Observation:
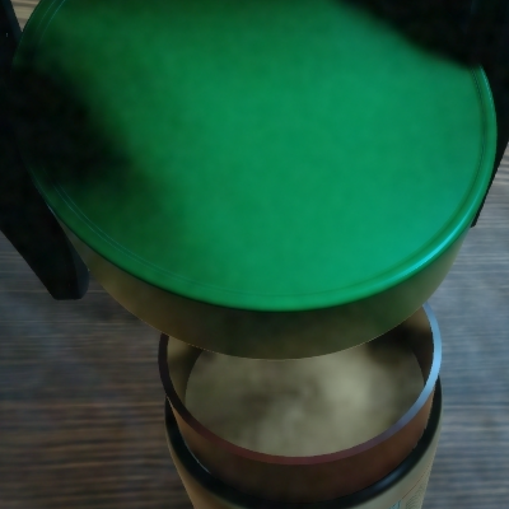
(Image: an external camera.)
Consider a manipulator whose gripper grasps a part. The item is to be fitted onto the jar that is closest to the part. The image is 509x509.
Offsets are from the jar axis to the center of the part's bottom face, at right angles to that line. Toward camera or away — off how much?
4.6 mm away from the camera.

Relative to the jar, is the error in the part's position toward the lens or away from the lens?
Away from the lens

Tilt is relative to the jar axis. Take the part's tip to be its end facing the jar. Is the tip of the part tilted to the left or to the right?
The tip is tilted to the left.

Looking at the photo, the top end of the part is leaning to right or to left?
right

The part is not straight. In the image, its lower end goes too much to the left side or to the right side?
left

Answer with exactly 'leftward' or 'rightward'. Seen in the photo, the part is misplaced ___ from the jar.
leftward

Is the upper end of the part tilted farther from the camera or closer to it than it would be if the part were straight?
closer

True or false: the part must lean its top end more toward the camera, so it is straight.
False

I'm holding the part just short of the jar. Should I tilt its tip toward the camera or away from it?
Toward the camera.
